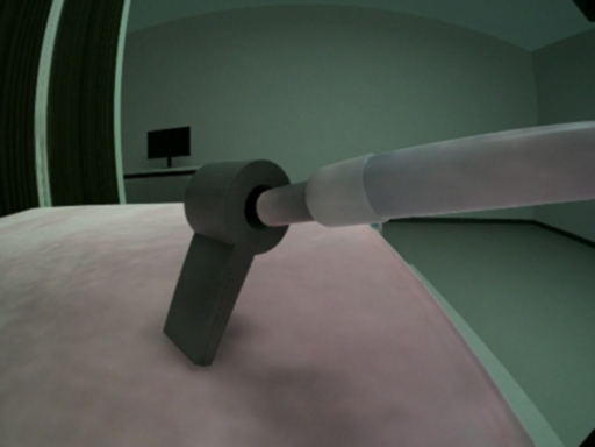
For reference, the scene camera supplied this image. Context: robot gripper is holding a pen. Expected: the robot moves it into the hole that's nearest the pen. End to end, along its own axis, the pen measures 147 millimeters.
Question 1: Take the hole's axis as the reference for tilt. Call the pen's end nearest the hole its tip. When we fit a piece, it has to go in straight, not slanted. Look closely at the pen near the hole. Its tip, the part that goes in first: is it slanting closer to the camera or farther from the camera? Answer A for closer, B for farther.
B

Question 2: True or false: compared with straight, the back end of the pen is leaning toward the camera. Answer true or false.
true

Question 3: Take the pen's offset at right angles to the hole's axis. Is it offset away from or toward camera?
Toward

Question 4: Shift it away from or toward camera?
Away

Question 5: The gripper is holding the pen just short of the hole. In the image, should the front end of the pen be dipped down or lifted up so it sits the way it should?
up

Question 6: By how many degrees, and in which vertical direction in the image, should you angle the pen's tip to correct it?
12° up

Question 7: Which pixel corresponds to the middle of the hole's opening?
[262, 207]

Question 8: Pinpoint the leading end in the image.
[267, 208]

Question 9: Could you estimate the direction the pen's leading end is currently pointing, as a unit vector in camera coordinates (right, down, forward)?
[-0.74, 0.08, 0.67]

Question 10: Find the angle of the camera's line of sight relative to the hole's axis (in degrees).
44

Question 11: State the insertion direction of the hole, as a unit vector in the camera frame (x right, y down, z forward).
[-0.77, -0.15, 0.62]

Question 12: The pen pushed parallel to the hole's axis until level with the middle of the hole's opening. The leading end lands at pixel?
[260, 207]

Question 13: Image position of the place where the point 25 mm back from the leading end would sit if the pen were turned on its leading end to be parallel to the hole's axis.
[340, 220]
